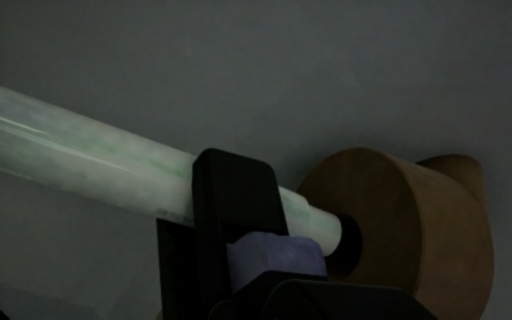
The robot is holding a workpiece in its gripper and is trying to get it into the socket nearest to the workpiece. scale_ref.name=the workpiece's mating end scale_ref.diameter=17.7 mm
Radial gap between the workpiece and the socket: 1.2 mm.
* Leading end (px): (328, 235)
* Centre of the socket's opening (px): (337, 246)
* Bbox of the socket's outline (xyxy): [315, 213, 362, 280]
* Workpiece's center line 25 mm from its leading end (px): (260, 213)
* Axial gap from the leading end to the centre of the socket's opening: 2 mm
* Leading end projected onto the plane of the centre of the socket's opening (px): (334, 237)
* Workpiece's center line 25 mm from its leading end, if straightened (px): (260, 221)
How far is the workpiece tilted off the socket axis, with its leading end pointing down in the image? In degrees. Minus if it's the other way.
+5
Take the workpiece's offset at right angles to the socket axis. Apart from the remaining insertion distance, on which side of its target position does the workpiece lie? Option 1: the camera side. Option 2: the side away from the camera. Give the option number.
2
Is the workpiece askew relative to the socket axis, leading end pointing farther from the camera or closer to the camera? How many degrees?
4° closer
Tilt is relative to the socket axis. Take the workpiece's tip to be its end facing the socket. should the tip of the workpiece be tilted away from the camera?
yes
